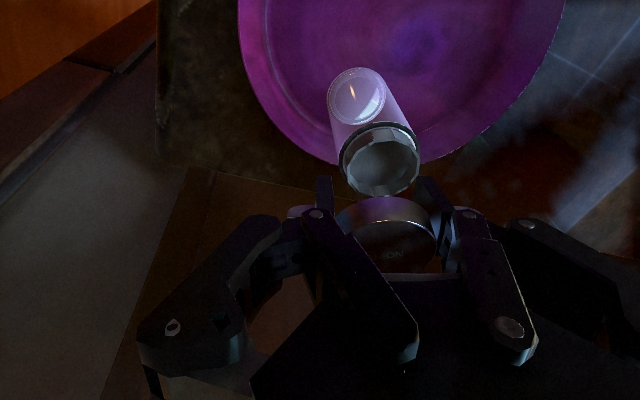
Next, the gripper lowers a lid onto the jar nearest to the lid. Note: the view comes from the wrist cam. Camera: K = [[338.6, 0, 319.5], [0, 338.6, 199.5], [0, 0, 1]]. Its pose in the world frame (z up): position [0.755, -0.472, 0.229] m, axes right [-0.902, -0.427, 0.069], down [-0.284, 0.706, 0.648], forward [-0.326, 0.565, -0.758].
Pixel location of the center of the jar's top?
(383, 170)
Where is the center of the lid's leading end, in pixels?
(379, 231)
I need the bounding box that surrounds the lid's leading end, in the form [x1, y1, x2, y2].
[329, 196, 429, 260]
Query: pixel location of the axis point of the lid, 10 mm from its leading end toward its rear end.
(382, 250)
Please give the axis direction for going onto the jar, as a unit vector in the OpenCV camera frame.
[-0.07, -0.65, 0.76]
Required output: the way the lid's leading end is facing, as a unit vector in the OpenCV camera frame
[-0.02, -0.71, 0.70]
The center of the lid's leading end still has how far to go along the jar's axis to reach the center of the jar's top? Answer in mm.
36.0 mm
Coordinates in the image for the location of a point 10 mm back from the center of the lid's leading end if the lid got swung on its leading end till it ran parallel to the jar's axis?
(383, 248)
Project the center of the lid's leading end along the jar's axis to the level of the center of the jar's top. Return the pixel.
(364, 181)
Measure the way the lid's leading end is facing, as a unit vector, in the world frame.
[-0.01, -0.10, -1.00]
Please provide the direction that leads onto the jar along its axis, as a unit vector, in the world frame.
[0.00, 0.00, -1.00]
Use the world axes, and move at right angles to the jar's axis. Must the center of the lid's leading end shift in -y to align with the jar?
Yes
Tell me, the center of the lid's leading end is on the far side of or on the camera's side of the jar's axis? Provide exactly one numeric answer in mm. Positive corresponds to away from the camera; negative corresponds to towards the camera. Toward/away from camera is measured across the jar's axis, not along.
2.9
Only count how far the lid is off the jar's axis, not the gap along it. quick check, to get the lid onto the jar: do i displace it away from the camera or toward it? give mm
toward the camera, 2.9 mm
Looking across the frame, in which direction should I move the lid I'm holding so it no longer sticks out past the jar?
To the right.
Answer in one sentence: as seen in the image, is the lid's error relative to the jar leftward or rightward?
Its error is leftward.
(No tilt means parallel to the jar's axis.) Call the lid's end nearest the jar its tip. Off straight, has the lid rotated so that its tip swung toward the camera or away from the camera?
Toward the camera
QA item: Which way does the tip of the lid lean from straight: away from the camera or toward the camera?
The tip leans 4° toward the camera.
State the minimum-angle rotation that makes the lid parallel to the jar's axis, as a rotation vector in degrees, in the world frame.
[6, -1, 0]
